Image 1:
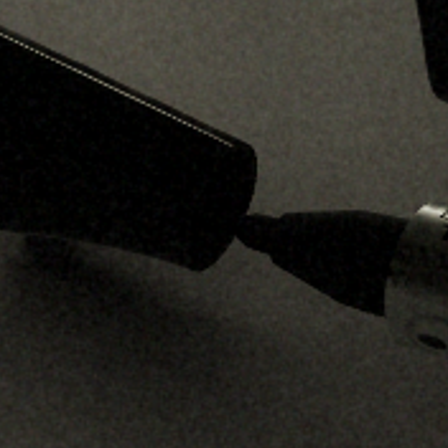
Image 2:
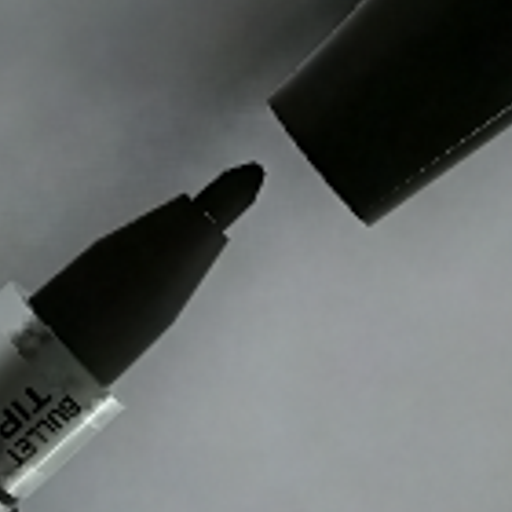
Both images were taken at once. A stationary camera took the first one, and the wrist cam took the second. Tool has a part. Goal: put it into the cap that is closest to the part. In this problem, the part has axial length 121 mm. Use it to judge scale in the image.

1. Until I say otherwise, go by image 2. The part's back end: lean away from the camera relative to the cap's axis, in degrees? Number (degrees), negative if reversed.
-11
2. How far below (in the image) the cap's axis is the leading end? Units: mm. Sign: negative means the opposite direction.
-3.0
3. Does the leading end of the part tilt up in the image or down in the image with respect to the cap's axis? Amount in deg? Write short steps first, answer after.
Leading end at (262,165)
30 mm back along its center line: (18,389)
If it were straight, that would be at (15,364)
The difference has a component of 21.3 px down in the image
At about 10.83 px/mm, that's 21.3 / 10.83 = 2.0 mm
Its back end leans asin(2.0 / 30) = 4° that way, so its leading end points up in the image
So: Up, 4°
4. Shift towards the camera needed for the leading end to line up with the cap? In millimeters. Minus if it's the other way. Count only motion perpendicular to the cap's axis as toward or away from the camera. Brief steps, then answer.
Image 2: leading end at (262,165), cap at (318,162)
Image 1: leading end at (231,225), cap at (220,207)
Let g be the gap along the axis, d the offset away from image 2's camera, and s the offset downward in image 2
s ≈ -3.0 mm
In image 2 it looks 4.2 mm out along the axis: 1.0 g - 0.08 d = 4.2
In image 1 it looks 1.8 mm out along the axis: 0.92 g + 0.36 d + 0.15 s = 1.8
Solving: g = 3.9 mm, d = -3.7 mm
So: -3.7
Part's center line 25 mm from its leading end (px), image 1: (432,277)
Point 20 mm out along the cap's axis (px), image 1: (377,275)
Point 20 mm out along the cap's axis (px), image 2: (154,293)
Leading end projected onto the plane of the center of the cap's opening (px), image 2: (295,138)
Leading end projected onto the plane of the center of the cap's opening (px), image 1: (201,211)
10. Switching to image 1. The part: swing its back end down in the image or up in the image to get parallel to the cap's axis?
Down
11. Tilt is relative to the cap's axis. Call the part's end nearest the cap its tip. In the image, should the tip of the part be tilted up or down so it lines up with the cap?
up
